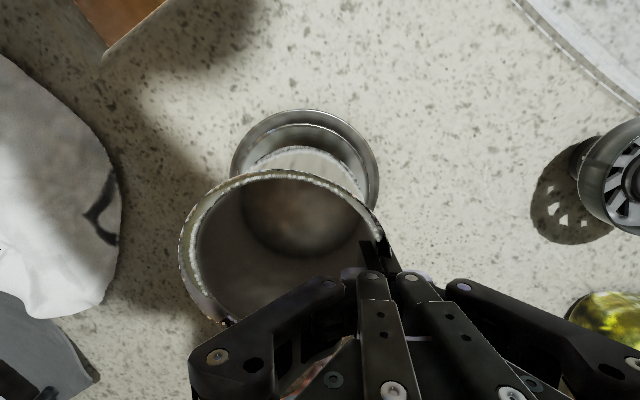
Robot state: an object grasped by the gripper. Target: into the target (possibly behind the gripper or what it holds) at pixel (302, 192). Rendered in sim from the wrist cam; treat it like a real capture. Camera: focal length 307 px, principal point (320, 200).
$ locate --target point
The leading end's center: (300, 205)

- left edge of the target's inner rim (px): (238, 178)
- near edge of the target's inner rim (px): (315, 127)
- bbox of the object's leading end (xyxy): [241, 146, 361, 256]
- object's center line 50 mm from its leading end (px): (292, 240)
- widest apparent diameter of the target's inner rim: 129 px
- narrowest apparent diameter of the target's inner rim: 121 px
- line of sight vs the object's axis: 24°
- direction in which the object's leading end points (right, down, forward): [0.04, -0.38, 0.92]
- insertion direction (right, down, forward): [0.01, -0.33, 0.94]
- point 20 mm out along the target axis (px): (300, 200)

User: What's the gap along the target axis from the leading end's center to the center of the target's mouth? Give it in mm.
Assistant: Unclear from this far: about 25 to 52 mm. A closer look would help.
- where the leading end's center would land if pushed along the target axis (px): (303, 191)
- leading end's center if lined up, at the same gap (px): (299, 206)

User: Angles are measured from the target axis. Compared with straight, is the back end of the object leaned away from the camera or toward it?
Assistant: Away from the camera

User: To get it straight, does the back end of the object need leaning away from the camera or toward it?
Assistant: Toward the camera

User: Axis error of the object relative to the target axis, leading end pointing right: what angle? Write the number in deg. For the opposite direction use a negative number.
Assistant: 1
